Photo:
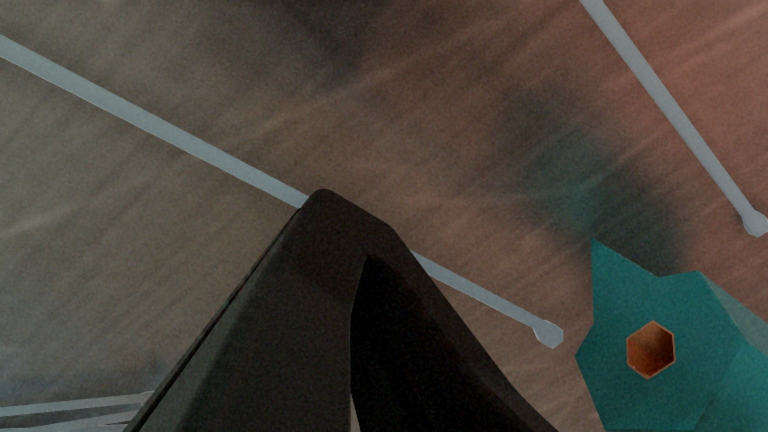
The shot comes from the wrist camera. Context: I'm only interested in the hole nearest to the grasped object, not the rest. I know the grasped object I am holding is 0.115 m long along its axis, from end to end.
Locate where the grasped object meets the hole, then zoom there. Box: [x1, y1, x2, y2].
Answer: [460, 132, 760, 432]
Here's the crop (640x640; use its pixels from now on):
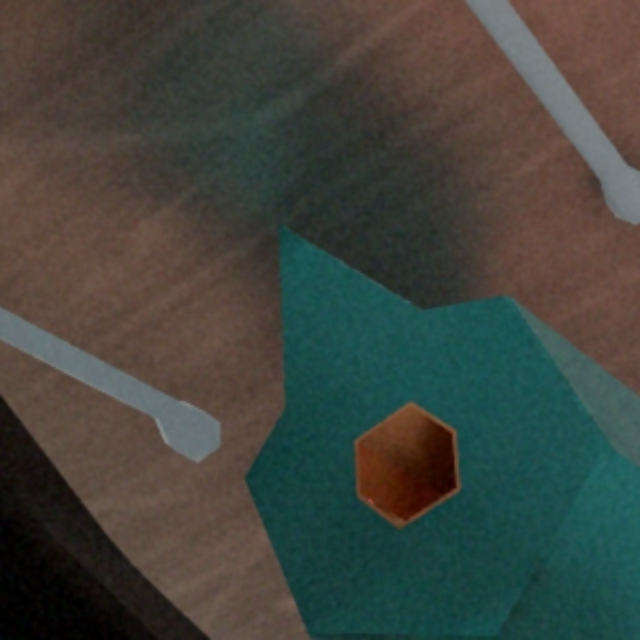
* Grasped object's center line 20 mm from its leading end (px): (62, 366)
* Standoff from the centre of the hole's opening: 3.6 mm
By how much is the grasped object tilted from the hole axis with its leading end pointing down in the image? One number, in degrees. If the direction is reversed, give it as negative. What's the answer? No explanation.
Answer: -2
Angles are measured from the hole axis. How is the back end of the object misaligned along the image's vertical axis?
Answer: Tilted down
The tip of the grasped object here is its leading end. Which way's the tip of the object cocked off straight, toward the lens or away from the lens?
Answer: Away
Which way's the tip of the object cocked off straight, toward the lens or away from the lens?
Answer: Away
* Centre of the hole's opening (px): (405, 464)
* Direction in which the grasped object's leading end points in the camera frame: [0.75, 0.41, 0.52]
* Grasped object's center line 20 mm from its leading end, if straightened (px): (57, 353)
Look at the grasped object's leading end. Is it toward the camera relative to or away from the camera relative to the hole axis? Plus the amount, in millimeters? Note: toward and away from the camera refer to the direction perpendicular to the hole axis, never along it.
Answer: Away, 15.9 mm
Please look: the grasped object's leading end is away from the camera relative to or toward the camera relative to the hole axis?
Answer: Away
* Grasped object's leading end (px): (209, 441)
